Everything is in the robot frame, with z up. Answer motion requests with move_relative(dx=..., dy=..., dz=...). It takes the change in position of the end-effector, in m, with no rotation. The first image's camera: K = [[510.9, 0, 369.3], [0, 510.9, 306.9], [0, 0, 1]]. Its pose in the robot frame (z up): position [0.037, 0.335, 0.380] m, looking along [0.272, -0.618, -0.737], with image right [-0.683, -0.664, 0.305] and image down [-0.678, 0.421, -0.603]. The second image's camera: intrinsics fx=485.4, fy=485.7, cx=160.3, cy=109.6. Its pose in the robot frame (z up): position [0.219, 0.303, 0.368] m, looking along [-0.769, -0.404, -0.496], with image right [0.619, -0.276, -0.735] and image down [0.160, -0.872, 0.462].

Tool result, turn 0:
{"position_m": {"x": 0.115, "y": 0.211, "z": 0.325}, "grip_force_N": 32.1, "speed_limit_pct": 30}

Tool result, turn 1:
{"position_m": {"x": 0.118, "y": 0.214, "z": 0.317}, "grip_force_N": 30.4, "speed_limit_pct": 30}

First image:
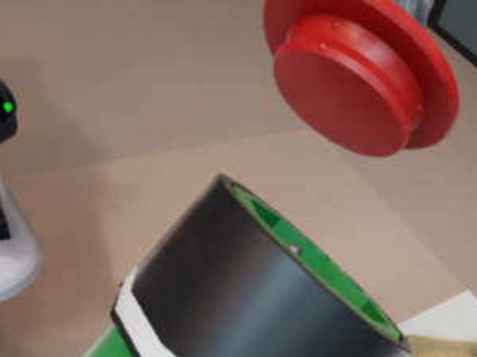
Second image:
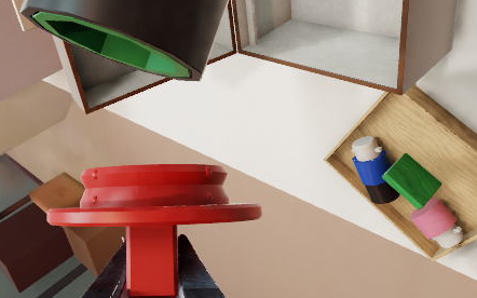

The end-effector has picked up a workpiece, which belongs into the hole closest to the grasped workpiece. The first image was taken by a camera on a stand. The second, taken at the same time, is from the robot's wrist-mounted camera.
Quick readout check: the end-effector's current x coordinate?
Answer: 0.118 m
